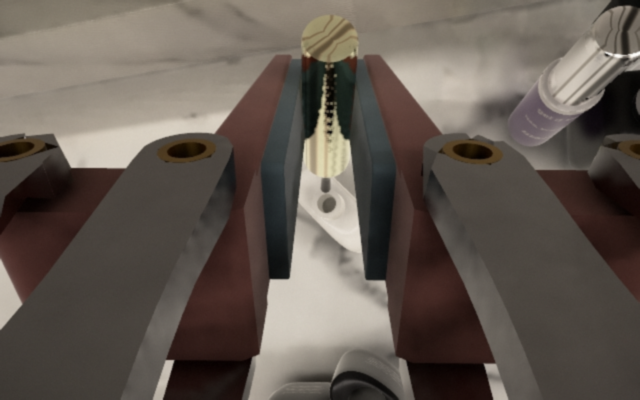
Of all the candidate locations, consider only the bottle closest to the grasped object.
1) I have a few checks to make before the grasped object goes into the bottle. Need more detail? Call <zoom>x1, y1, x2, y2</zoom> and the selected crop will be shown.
<zoom>260, 130, 360, 230</zoom>
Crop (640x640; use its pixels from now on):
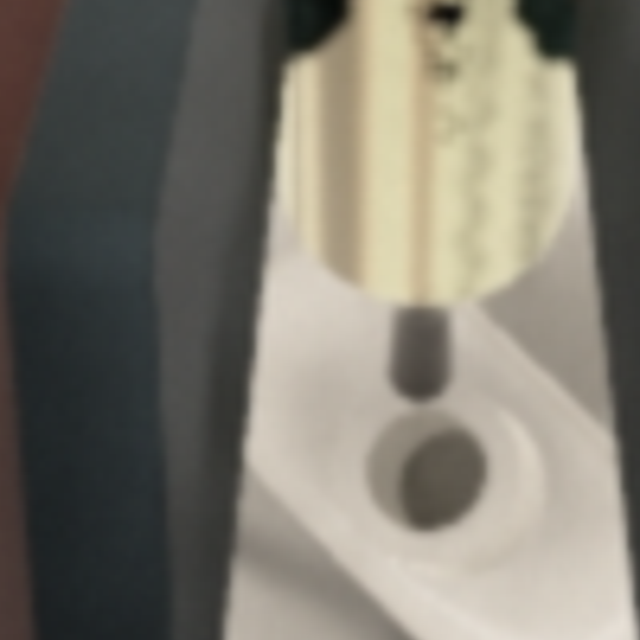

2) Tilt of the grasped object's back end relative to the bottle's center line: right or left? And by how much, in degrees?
11° right

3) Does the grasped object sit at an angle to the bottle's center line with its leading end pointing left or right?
Left

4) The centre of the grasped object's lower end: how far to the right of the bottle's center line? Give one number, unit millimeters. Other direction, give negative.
-0.2

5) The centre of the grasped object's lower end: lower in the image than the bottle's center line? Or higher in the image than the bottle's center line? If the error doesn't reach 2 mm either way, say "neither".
Higher

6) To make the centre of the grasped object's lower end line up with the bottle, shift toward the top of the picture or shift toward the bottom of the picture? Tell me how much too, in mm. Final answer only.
5.9 mm down

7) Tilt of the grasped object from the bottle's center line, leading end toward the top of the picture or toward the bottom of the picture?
Down

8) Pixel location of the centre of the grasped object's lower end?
(420, 369)

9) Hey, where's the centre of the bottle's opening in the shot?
(426, 470)

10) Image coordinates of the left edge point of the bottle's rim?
(365, 471)

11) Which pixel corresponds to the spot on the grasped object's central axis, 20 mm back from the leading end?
(423, 256)

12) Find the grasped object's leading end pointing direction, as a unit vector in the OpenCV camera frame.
[0.00, 0.26, 0.97]

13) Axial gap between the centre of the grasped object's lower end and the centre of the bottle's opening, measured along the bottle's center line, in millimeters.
Can't tell exactly when looking along the axis: probably 0 to 6 mm. A look from the side would settle it.

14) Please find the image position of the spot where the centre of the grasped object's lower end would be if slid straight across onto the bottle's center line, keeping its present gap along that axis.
(424, 469)

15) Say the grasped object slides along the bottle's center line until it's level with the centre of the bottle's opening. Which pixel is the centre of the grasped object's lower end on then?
(422, 370)
